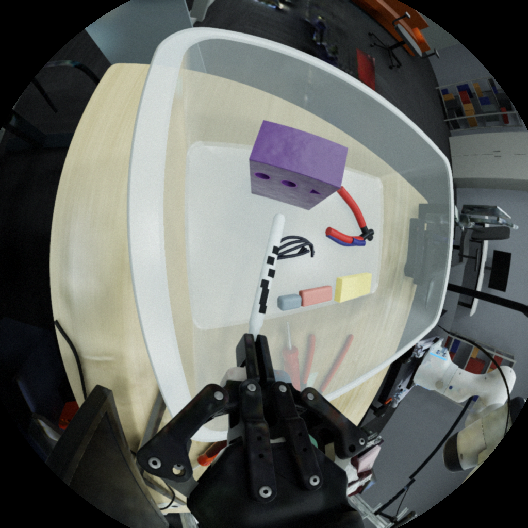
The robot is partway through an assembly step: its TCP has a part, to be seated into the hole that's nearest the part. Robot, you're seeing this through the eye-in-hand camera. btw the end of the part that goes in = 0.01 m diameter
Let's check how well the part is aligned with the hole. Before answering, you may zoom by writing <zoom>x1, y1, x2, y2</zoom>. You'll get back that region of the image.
<zoom>220, 160, 340, 280</zoom>
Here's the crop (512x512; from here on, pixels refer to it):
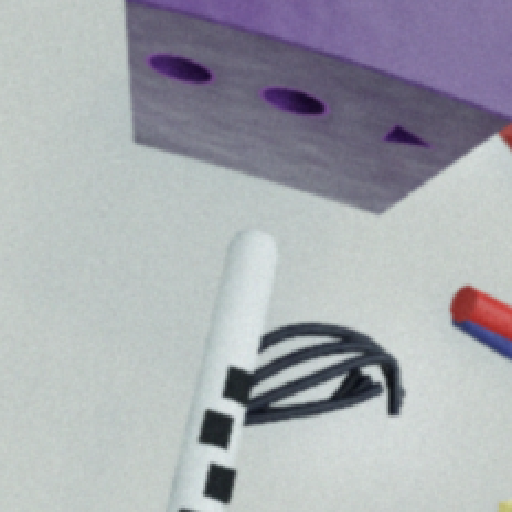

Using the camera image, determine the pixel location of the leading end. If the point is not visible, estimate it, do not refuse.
[255, 239]

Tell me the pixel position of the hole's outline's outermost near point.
[297, 91]

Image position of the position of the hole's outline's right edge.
[325, 110]

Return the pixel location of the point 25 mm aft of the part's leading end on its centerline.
[229, 356]

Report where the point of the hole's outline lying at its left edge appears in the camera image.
[262, 93]

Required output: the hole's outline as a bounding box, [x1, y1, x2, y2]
[263, 88, 325, 115]

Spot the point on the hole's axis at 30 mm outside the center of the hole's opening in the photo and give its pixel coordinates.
[254, 242]

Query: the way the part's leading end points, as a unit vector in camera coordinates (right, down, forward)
[0.22, -0.94, 0.26]

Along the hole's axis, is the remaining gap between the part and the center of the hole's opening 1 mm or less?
no

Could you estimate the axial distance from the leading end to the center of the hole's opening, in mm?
29.1

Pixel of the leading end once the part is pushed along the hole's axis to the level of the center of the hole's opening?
[292, 105]

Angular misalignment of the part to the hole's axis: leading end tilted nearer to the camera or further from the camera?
further

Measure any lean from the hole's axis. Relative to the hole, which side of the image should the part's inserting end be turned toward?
Right

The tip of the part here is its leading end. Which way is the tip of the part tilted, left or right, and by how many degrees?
Left, 2.9 degrees
